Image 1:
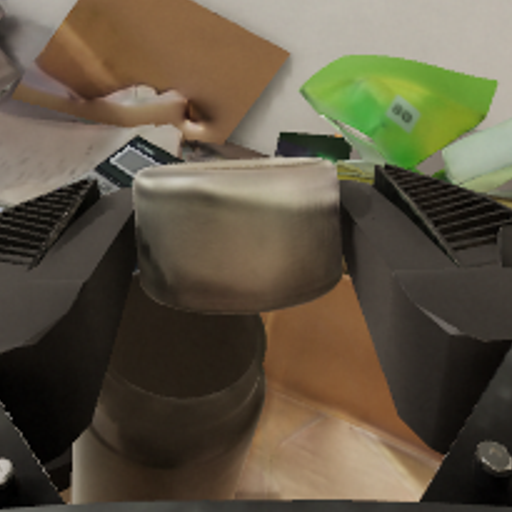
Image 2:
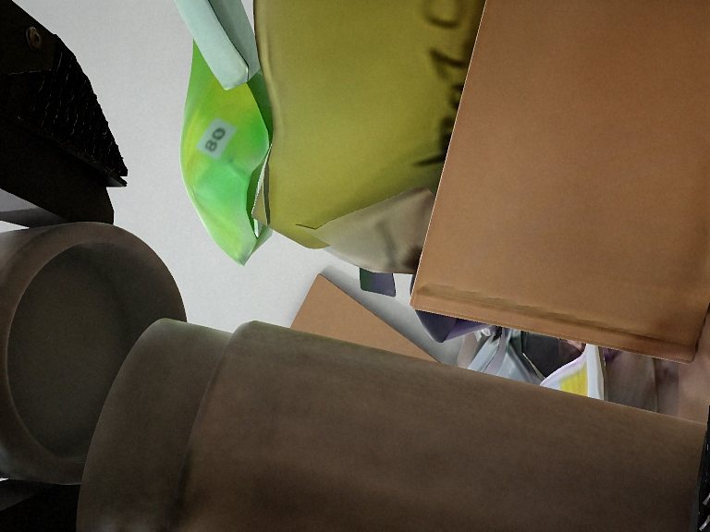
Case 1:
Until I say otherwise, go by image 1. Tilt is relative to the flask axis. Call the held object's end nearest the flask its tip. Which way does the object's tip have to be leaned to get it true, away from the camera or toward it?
Away
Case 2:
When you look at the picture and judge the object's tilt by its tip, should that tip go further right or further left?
The tip should go further left.
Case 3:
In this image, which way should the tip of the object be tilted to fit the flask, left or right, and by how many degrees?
Left, 14 degrees
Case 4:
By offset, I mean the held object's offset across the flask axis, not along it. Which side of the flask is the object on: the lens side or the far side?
the far side
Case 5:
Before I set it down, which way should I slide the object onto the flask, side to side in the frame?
Left
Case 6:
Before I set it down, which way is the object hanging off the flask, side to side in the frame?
Right
